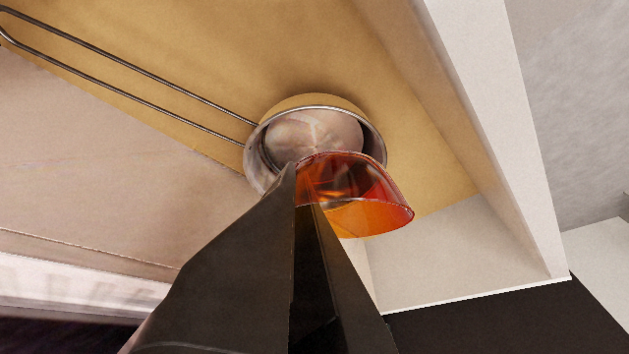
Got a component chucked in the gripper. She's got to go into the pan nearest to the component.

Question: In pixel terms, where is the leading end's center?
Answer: [333, 172]
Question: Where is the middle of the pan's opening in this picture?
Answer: [315, 173]
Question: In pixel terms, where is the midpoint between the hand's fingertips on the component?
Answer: [292, 174]
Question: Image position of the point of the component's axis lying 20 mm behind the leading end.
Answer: [335, 202]
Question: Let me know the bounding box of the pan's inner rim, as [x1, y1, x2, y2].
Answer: [246, 110, 383, 212]
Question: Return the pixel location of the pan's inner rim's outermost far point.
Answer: [320, 212]
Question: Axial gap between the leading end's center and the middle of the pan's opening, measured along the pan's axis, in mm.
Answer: 10.3 mm
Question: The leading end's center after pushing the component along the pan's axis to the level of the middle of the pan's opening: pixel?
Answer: [331, 162]
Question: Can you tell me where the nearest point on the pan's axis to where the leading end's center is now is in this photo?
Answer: [315, 184]
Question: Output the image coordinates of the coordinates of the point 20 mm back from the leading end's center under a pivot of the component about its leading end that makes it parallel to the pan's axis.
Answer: [336, 197]
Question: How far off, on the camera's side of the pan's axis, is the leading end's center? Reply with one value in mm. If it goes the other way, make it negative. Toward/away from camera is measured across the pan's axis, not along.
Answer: 9.4
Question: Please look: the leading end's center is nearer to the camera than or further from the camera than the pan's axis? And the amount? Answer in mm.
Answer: Nearer, 9.4 mm
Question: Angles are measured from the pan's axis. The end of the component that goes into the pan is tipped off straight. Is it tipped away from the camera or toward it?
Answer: toward
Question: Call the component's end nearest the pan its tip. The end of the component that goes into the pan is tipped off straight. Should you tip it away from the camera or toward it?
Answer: away
